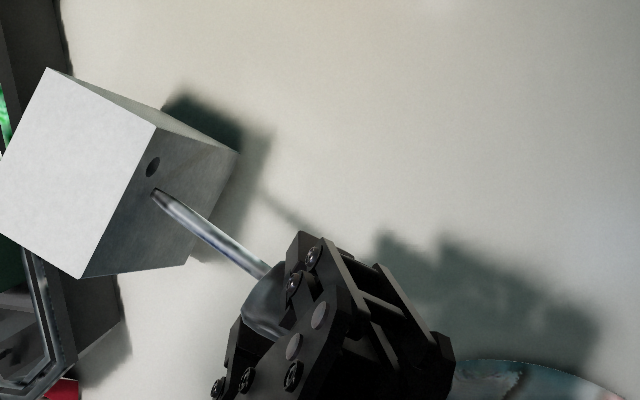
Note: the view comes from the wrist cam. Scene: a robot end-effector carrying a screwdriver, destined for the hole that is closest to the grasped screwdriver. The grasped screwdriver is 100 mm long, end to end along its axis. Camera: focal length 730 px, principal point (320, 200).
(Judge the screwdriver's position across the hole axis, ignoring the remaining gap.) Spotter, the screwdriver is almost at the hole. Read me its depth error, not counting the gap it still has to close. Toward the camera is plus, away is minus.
-6 mm

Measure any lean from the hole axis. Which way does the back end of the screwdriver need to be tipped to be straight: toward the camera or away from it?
The back end needs to be tipped toward the camera.

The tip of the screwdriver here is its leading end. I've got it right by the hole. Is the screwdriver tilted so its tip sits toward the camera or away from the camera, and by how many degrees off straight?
Tip toward the camera, 6.5°

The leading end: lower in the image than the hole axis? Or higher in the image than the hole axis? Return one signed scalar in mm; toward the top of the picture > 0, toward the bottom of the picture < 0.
-6

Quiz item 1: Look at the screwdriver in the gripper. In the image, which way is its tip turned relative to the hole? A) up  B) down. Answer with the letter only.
A

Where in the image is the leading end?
(152, 191)

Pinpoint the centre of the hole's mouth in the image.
(152, 167)

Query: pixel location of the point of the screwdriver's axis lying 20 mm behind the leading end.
(207, 234)

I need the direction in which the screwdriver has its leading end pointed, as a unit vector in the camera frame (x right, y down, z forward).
[-0.79, -0.60, 0.09]

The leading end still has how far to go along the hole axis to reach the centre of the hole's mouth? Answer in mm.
1 mm

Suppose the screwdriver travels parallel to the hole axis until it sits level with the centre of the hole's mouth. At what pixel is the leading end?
(149, 190)

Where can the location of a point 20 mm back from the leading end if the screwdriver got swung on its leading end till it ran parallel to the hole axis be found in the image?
(211, 224)
